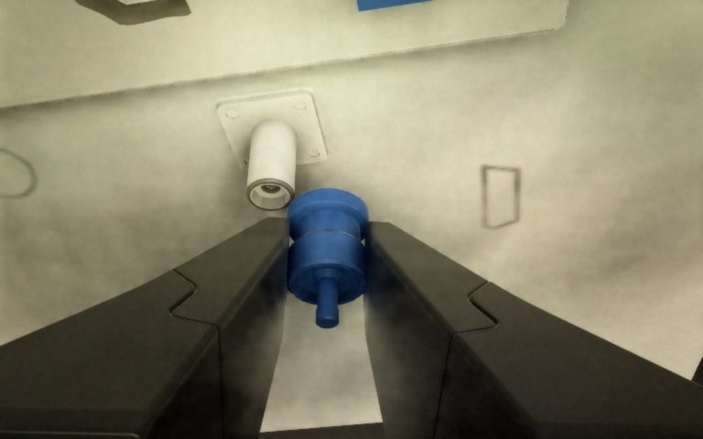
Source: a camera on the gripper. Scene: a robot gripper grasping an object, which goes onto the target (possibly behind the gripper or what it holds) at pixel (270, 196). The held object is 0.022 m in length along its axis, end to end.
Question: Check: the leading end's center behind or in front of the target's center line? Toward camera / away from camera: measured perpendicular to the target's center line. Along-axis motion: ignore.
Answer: Behind
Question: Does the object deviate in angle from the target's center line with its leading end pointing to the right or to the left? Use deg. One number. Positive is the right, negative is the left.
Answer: 0.2
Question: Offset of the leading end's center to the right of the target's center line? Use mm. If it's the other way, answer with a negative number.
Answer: 10.1
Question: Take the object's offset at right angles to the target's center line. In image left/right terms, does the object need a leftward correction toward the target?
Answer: Yes
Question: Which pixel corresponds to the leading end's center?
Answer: [327, 213]
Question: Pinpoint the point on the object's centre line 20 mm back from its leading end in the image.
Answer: [327, 311]
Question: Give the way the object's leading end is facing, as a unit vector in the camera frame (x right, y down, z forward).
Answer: [-0.02, -0.78, 0.63]
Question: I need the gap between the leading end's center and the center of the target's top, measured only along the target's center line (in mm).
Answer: 1.4 mm
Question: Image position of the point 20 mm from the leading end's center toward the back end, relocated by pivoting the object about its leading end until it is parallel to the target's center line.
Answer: [327, 311]
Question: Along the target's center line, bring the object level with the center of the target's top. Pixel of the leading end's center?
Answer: [327, 207]
